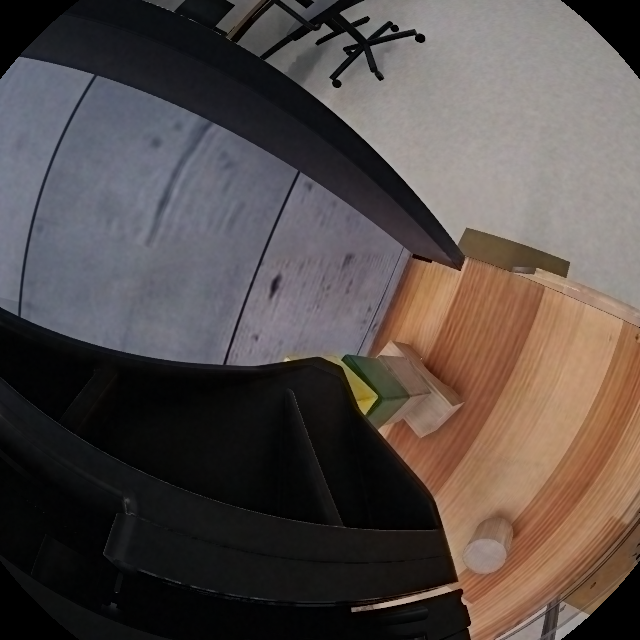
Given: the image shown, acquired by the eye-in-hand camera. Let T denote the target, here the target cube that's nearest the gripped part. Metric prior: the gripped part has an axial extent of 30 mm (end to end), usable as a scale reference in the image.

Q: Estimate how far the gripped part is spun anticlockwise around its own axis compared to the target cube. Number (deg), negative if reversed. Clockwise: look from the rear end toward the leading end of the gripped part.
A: 7
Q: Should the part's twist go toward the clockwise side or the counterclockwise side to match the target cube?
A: clockwise
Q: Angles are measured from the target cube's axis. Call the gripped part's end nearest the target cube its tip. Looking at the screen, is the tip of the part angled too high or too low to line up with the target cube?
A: Too high
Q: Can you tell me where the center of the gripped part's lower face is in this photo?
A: (340, 398)
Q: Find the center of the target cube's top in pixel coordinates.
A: (344, 396)
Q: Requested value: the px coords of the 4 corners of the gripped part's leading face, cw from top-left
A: (335, 354), (379, 396), (346, 441), (309, 399)
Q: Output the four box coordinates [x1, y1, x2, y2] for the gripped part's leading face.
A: [309, 354, 379, 441]
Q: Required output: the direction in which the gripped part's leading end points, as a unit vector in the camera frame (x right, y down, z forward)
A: [0.68, 0.09, 0.73]
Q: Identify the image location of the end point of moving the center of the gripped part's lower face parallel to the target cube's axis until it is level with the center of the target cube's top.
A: (344, 398)
